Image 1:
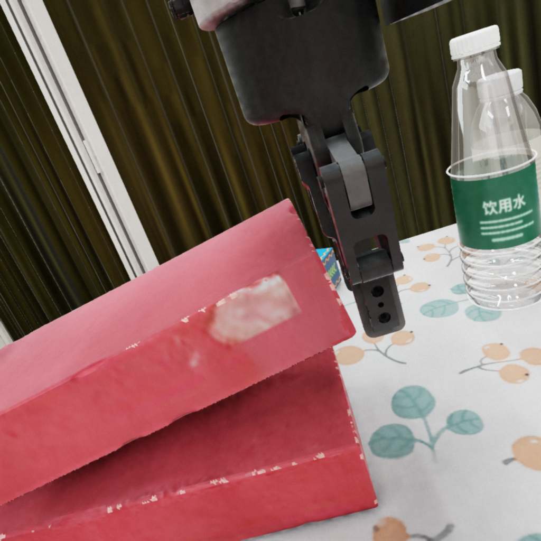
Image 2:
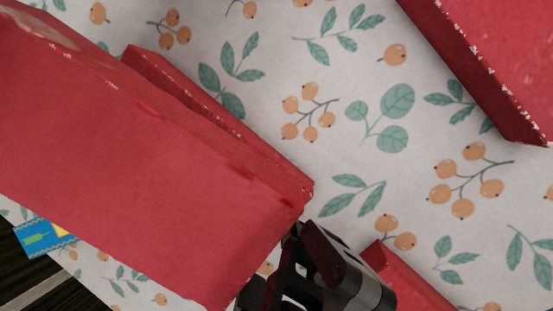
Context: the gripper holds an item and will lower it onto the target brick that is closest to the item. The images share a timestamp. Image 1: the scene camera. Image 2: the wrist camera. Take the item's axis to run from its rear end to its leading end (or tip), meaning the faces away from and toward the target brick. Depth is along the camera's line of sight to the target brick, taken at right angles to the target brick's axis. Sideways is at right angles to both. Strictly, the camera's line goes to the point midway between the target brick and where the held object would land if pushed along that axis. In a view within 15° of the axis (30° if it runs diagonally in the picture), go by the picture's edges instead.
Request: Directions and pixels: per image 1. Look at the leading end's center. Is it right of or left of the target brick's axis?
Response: right
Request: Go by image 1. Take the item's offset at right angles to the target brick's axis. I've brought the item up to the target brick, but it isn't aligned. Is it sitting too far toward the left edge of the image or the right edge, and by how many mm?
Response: The right edge, 11 mm
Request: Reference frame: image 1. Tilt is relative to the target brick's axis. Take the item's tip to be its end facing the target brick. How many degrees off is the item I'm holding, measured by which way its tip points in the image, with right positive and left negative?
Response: 9°
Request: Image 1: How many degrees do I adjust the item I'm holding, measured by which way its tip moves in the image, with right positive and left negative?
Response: -9°
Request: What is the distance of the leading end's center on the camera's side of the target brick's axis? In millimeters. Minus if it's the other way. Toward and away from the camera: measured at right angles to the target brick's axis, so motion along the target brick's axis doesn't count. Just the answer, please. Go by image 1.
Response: 10
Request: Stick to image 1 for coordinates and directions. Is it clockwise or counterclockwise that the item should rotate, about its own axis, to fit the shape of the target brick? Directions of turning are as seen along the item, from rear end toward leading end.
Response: clockwise
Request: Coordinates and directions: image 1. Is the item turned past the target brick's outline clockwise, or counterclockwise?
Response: counterclockwise
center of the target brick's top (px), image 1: [170, 427]
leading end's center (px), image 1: [163, 372]
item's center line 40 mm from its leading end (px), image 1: [127, 322]
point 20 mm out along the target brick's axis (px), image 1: [159, 404]
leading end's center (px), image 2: [150, 157]
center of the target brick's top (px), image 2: [188, 161]
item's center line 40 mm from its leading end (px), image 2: [117, 174]
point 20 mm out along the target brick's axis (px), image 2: [177, 165]
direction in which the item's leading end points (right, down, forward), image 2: [0.06, -0.27, 0.96]
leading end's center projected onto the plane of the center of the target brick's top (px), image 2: [180, 149]
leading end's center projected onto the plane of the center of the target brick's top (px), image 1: [189, 426]
